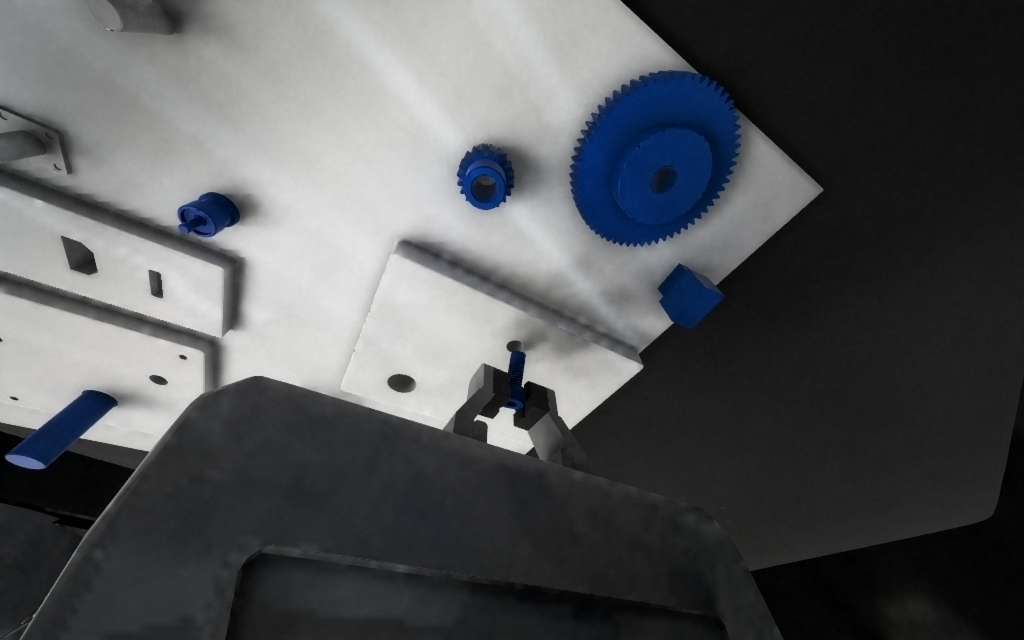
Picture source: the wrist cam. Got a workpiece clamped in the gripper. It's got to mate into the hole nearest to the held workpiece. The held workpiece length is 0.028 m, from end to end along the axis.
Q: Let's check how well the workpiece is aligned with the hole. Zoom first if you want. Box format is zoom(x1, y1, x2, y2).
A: zoom(470, 320, 570, 420)
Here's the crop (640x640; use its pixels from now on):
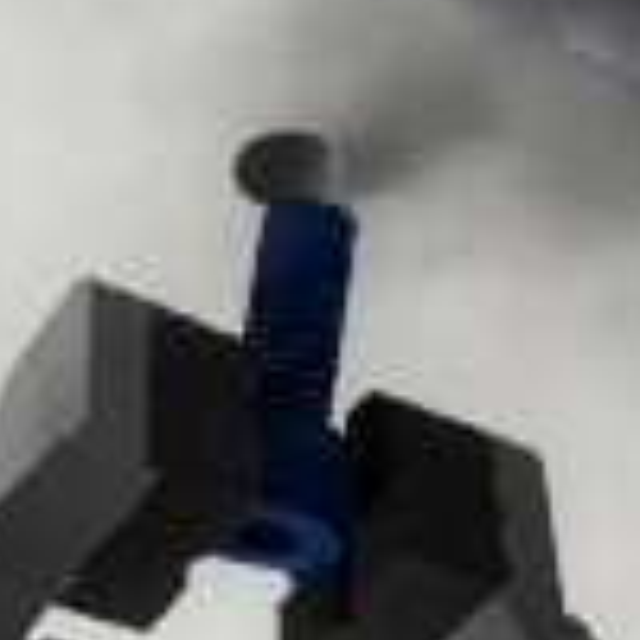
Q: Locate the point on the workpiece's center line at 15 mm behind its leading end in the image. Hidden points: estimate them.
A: [285, 380]
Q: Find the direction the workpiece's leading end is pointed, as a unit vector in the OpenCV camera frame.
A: [0.14, -0.80, 0.59]
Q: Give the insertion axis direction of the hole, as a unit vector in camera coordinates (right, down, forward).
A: [-0.02, -0.63, 0.78]
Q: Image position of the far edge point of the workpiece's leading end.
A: [313, 243]
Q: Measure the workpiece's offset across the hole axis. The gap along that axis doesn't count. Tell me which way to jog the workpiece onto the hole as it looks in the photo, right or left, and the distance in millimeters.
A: Left, 2 millimeters
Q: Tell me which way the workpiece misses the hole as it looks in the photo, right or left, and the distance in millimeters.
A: Right, 2 millimeters
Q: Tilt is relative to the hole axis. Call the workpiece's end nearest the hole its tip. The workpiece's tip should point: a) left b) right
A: a
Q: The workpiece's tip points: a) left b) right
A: b
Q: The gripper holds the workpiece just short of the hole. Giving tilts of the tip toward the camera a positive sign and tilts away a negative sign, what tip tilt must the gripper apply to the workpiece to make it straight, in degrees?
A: -14°
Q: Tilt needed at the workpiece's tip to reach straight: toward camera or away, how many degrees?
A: Away, 14°
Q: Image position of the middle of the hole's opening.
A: [287, 171]
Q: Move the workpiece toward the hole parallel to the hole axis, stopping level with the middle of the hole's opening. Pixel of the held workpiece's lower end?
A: [308, 180]
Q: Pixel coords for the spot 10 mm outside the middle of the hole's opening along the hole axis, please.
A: [291, 256]
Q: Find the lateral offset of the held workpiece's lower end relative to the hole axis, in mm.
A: 2
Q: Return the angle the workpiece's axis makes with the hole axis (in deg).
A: 18
